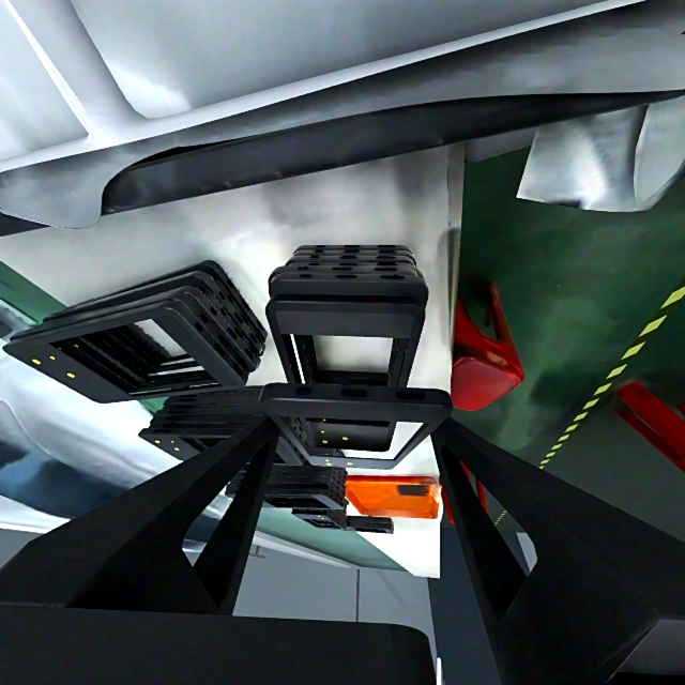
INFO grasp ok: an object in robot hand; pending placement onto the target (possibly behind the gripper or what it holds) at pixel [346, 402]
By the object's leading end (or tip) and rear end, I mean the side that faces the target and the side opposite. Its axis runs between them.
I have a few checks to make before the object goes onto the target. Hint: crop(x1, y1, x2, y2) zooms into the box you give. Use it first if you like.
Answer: crop(150, 260, 460, 570)
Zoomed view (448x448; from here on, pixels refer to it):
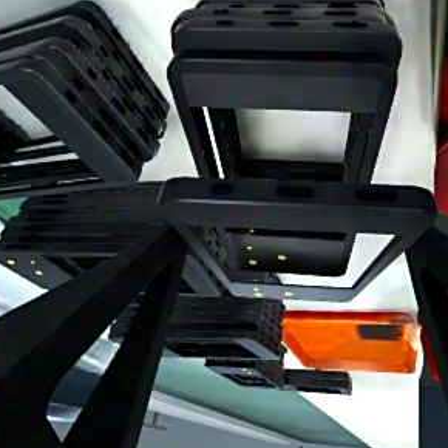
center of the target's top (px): (283, 205)
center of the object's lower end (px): (292, 257)
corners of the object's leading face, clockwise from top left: (154, 174), (442, 185), (349, 291), (235, 284)
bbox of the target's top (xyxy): [157, 57, 405, 279]
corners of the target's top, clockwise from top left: (157, 57), (405, 63), (345, 279), (228, 269)
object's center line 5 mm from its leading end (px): (292, 269)
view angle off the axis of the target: 58°
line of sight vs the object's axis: 77°
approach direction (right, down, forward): [0.09, -0.69, 0.72]
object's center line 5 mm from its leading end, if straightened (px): (292, 268)
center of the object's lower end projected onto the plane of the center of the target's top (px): (294, 220)
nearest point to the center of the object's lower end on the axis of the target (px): (280, 243)

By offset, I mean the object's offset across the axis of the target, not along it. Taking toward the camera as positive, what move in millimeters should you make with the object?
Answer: 13 mm

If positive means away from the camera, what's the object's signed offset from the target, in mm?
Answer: +13 mm

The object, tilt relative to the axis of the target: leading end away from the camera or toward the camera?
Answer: toward

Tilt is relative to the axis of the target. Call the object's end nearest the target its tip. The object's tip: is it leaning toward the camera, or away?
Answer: toward

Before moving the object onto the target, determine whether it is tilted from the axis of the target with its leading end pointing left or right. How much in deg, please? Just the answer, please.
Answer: left, 2°
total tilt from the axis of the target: 10°
